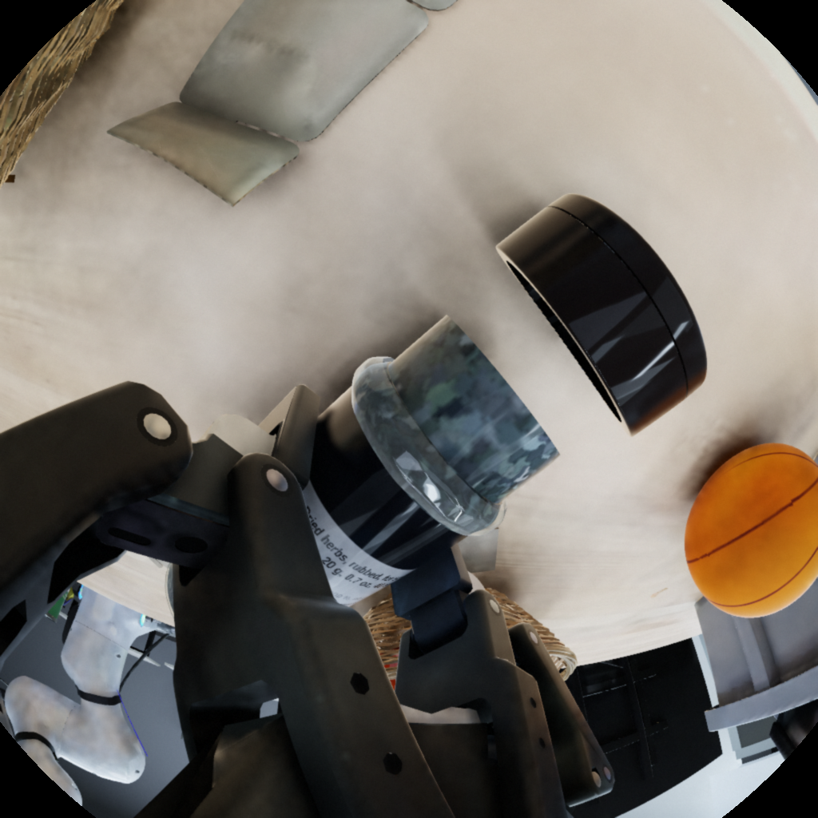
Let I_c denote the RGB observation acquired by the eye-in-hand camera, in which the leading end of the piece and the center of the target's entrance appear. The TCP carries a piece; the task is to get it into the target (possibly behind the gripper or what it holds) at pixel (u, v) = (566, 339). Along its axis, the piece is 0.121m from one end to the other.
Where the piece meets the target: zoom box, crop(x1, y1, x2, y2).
crop(240, 80, 740, 580)
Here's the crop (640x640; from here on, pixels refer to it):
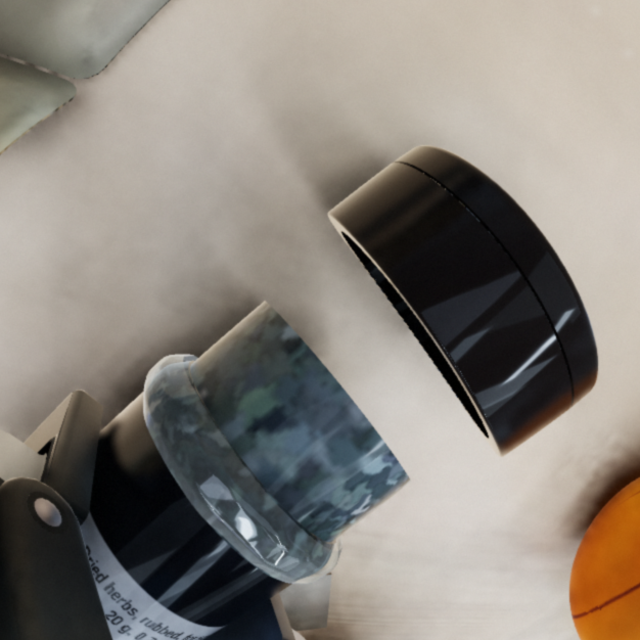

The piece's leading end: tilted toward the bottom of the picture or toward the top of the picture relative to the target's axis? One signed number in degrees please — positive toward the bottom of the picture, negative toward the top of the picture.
-4

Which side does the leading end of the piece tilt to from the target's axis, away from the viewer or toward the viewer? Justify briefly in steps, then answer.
Leading end at (339, 390)
50 mm back along its center line: (141, 546)
If it were straight, that would be at (152, 518)
The difference has a component of 28.7 px toward the viewer
At about 2.93 px/mm, that's 28.7 / 2.93 = 9.8 mm
Its back end leans asin(9.8 / 50) = 11° that way, so its leading end points away from the viewer
Final answer: Away

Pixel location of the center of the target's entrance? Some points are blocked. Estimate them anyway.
(418, 332)

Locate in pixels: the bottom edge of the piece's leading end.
(408, 479)

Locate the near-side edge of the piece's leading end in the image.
(341, 386)

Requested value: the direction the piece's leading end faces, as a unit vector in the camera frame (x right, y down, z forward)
[0.75, -0.63, -0.22]

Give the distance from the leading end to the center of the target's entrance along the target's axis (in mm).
17.5

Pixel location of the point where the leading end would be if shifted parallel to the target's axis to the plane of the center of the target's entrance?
(418, 333)
